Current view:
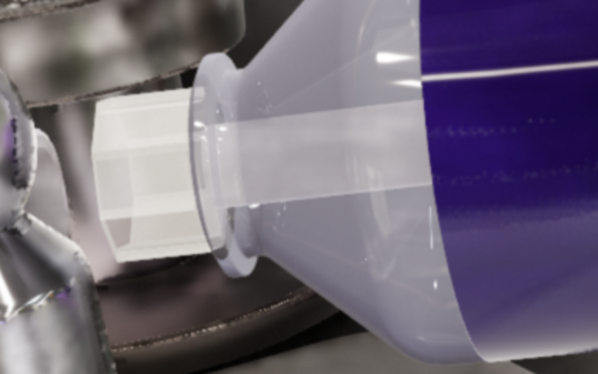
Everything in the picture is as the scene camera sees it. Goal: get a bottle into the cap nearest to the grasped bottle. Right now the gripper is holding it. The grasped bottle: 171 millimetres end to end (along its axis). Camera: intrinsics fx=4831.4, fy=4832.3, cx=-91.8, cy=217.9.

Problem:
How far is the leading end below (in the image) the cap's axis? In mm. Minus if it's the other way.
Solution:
-6
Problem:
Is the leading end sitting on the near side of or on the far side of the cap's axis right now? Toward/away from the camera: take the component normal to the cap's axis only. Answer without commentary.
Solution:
far side
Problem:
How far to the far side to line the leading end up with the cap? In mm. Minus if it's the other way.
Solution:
-9
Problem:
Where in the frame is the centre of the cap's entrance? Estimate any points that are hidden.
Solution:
(46, 240)
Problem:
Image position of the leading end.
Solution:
(114, 179)
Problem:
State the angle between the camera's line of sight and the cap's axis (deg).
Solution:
76
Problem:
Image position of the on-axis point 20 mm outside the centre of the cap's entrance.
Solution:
(231, 228)
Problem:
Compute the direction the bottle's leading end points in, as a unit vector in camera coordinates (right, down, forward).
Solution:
[-0.95, 0.11, 0.28]
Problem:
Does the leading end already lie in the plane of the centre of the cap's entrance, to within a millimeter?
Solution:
no
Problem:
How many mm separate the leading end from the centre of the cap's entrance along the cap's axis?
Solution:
6 mm
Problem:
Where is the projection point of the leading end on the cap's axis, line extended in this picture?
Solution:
(100, 237)
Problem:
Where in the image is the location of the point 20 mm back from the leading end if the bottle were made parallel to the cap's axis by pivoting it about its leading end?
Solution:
(297, 167)
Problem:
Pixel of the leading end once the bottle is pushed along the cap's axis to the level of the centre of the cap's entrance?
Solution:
(61, 182)
